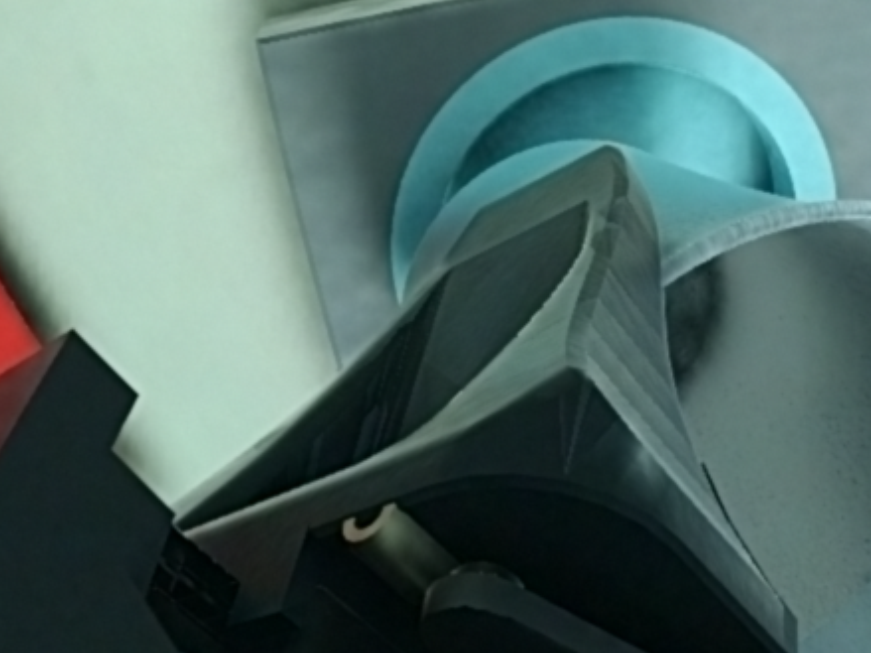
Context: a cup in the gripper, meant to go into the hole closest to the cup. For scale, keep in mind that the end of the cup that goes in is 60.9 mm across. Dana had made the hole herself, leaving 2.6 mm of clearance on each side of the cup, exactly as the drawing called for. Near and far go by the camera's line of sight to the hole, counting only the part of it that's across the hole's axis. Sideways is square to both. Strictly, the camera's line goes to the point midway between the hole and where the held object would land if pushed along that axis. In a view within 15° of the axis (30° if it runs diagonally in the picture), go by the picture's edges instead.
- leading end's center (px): (563, 306)
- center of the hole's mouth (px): (622, 244)
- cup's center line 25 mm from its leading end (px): (620, 359)
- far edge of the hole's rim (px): (689, 387)
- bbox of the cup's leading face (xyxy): [403, 144, 711, 456]
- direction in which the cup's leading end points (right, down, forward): [-0.43, -0.25, 0.87]
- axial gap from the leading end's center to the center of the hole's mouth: 7.4 mm
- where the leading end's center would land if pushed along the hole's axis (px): (556, 289)
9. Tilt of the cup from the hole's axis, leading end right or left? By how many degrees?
12° left
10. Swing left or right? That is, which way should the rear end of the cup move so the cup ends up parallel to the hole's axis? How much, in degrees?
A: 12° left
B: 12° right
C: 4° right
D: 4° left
A
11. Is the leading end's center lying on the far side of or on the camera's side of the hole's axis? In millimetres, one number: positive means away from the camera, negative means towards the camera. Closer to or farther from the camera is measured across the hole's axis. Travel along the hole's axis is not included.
+2.4
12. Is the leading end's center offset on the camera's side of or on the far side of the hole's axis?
far side
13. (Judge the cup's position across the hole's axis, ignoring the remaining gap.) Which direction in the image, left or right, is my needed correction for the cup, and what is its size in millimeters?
Right, 14.0 mm
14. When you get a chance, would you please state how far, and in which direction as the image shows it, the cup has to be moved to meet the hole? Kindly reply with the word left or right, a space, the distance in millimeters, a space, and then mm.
right 14.0 mm
